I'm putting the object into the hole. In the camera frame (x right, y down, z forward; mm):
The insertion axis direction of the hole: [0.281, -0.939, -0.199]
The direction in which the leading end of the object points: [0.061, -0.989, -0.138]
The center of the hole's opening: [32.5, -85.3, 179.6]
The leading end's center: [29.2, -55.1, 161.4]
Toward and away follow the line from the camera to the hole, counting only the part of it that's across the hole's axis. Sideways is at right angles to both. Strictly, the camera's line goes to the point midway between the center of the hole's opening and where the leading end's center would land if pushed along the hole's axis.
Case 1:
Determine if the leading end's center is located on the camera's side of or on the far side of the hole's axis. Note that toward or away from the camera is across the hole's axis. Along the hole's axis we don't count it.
camera's side
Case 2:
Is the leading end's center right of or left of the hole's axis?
right
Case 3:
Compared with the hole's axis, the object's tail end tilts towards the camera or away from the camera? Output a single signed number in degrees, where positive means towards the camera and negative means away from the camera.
3
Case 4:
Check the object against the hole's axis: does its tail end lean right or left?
right
